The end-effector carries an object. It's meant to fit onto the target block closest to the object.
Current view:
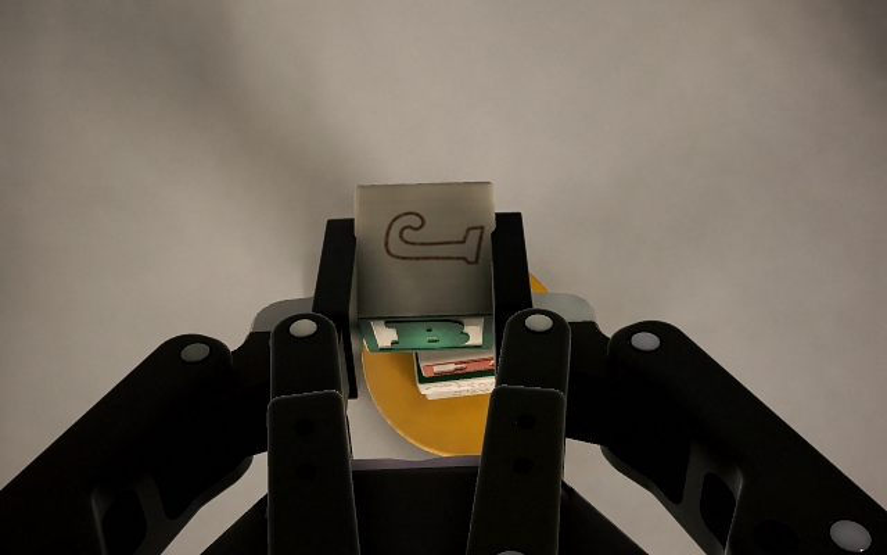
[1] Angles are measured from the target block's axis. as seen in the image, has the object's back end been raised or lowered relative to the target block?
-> it's been raised.

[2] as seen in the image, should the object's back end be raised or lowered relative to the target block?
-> it should be lowered.

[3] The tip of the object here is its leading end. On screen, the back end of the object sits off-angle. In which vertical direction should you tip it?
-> Down

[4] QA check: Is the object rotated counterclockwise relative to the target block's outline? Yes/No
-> No

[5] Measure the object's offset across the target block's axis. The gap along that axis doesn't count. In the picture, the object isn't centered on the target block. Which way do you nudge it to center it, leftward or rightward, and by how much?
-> Rightward, 10.3 mm

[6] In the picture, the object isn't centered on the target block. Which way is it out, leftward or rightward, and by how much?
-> Leftward, 10.3 mm
